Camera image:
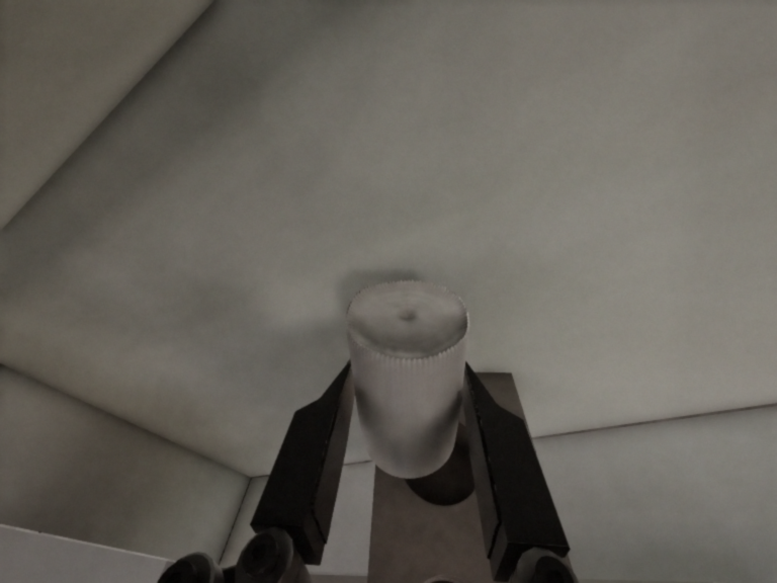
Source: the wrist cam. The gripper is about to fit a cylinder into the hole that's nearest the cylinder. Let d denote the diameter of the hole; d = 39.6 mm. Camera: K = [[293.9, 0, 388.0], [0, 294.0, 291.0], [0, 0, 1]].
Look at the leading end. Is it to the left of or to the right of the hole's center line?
left
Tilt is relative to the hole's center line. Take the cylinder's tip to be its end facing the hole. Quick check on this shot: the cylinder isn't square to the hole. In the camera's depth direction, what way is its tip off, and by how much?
Toward the camera, 6°
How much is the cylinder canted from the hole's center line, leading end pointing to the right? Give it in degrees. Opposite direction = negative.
2
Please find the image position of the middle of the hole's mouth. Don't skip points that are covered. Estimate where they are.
[439, 454]
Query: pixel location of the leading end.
[408, 430]
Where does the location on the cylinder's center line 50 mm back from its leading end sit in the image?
[406, 343]
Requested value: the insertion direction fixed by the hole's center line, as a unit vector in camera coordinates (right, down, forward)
[0.04, 0.75, 0.66]
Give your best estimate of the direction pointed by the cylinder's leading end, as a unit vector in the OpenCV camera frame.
[0.05, 0.82, 0.57]
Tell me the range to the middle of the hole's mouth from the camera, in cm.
16.0 cm
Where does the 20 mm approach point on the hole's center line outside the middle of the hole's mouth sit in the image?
[442, 436]
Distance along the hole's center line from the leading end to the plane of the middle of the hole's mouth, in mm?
26 mm
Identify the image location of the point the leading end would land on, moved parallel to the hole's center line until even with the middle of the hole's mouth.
[408, 454]
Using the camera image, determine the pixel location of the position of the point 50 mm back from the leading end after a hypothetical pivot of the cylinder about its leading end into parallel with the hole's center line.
[409, 357]
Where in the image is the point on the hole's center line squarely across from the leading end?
[444, 430]
